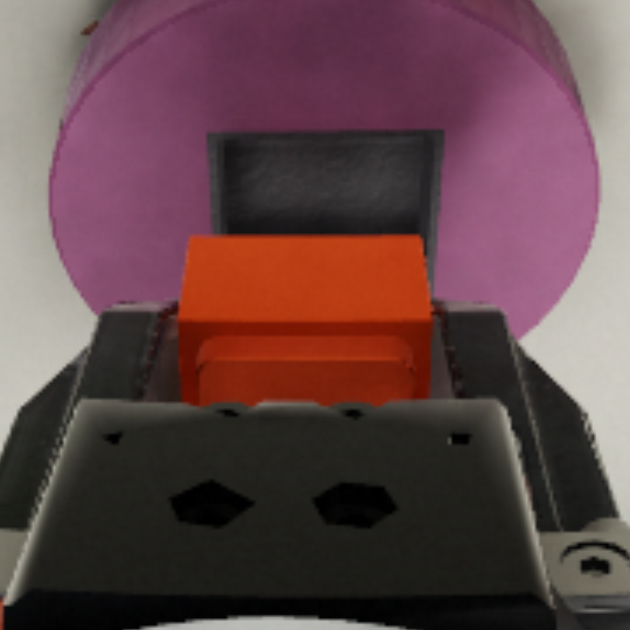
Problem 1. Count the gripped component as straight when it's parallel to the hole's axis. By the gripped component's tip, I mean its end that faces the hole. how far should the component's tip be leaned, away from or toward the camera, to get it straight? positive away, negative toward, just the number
-10°
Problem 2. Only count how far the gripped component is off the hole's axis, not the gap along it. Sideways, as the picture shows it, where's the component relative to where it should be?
Too far left
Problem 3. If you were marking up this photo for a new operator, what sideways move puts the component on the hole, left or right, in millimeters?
Right, 3.3 mm
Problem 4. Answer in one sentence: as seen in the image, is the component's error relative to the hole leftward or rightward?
Its error is leftward.
